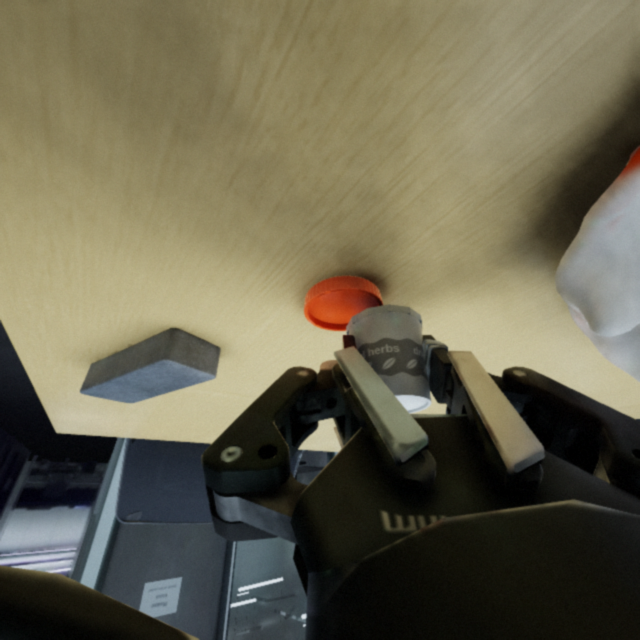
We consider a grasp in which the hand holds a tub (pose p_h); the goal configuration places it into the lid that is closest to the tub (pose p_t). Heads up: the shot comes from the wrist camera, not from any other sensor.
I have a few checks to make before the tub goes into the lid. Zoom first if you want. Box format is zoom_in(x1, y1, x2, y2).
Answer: zoom_in(270, 220, 490, 440)
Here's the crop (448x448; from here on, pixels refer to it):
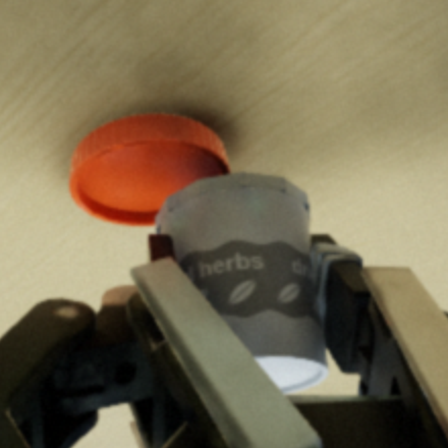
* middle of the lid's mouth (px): x=149, y=187
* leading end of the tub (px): x=230, y=215
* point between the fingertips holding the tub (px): x=234, y=264
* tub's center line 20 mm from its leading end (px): x=239, y=276
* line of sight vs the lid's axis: 57.3 deg
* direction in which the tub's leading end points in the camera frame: [0.00, -0.84, 0.54]
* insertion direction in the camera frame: [-0.02, -0.85, 0.52]
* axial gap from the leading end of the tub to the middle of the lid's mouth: 14.1 mm
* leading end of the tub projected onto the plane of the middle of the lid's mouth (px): x=224, y=177
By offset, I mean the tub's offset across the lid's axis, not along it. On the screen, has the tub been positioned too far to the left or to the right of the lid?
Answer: It has been positioned too far to the right.
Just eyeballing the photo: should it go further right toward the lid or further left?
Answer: It should go further left.
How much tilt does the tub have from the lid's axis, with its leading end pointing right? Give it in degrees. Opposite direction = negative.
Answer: 0.6
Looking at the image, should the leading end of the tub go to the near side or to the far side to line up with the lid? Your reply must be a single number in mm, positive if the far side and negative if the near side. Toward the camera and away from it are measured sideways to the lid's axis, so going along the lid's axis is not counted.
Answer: 0.8
